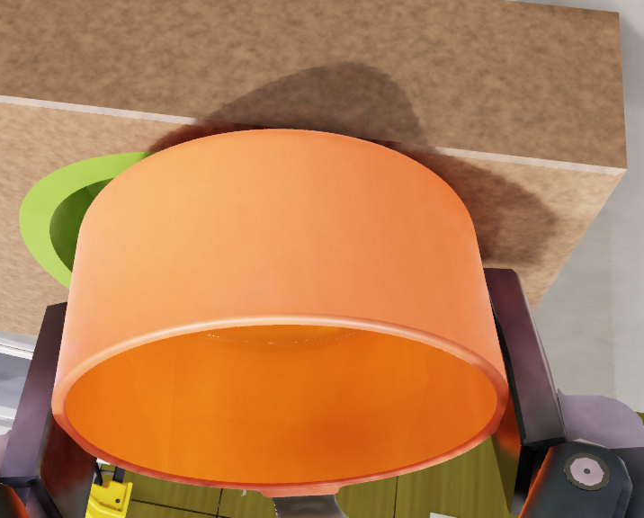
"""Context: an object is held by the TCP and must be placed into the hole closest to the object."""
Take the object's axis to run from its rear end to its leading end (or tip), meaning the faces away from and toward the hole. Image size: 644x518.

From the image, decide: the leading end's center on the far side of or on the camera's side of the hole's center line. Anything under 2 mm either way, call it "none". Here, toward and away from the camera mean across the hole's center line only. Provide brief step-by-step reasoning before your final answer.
Leading end at [279, 248], hole at [226, 273]
Gap along the axis ≈ 6.2 mm
Pushed straight in, it lands at [284, 219]
Its miss has a component of 62.8 px towards the camera
Scale that way ≈ 2.29 px/mm
Offset = 62.8 / 2.29 = 27.4 mm
Answer: camera's side
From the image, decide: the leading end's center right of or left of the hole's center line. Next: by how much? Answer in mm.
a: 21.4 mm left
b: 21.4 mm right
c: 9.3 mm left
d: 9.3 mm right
d
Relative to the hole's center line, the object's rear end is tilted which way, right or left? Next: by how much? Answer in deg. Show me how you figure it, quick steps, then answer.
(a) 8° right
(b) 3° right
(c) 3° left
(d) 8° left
Leading end at [279, 248]
30 mm back along its center line: [281, 403]
If it were straight, that would be at [253, 406]
The difference has a component of 26.3 px right
At about 6.06 px/mm, that's 26.3 / 6.06 = 4.3 mm
Its rear end leans asin(4.3 / 30) = 8° that way, so its leading end points left
Answer: a
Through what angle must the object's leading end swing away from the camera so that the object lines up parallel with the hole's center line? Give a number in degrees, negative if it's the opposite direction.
-6
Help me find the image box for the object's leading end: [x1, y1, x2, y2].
[85, 122, 469, 333]
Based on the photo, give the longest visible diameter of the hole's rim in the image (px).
360 px
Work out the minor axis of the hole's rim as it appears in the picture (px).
157 px
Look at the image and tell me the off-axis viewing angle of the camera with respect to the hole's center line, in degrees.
65°
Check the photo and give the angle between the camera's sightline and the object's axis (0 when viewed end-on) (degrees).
58°
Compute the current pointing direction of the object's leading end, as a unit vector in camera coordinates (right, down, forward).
[-0.02, -0.85, 0.52]
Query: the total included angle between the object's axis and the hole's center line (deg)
10°
